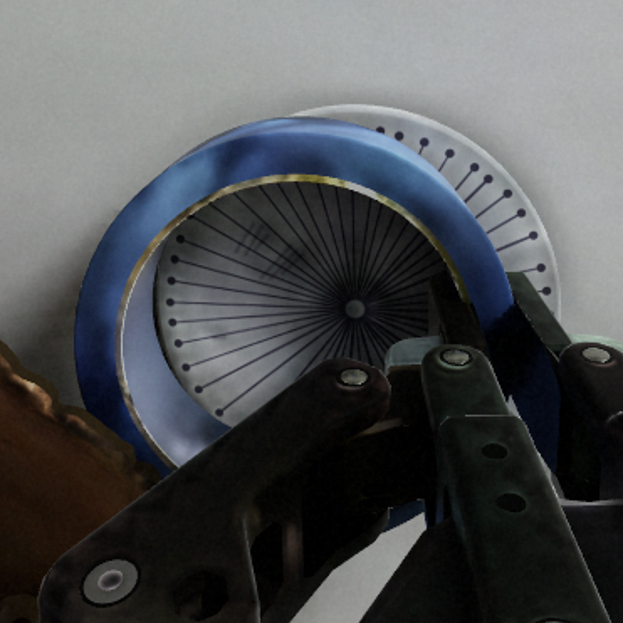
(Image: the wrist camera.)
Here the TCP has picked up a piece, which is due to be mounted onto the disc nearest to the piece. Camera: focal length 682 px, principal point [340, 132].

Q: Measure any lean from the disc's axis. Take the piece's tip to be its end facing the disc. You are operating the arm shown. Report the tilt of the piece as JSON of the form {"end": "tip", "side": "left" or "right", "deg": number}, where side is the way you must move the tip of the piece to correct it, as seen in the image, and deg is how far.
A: {"end": "tip", "side": "right", "deg": 4}
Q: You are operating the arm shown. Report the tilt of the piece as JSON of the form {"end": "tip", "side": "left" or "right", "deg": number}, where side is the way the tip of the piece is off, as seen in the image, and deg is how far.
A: {"end": "tip", "side": "left", "deg": 4}
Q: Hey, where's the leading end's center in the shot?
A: [301, 306]
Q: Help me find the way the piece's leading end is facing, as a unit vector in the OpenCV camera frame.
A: [-0.01, -0.15, 0.99]
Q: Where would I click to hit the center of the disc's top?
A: [354, 309]
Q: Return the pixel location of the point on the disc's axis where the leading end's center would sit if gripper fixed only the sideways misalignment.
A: [352, 317]
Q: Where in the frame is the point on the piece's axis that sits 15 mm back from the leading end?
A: [298, 333]
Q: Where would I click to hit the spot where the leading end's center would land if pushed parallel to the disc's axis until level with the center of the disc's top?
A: [303, 298]
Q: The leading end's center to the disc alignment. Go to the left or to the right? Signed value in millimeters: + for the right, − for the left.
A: +13
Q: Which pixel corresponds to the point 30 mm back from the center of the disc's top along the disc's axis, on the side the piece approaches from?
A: [346, 368]
